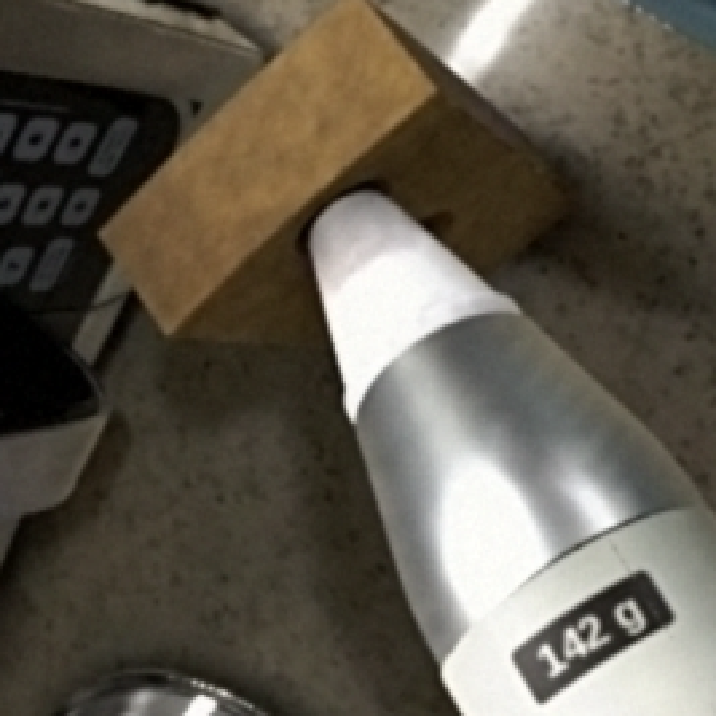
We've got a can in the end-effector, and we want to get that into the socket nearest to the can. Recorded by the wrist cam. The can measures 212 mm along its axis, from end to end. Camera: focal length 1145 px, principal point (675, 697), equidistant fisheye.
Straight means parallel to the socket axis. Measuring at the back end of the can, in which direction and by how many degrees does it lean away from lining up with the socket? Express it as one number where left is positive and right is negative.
+4°

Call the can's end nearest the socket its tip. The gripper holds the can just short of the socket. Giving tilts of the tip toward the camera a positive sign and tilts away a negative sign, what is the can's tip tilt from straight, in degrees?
-16°

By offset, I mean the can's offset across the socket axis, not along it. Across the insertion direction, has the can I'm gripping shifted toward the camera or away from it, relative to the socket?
It has shifted toward the camera.

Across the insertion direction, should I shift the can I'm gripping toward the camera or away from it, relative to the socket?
I should shift it away from the camera.
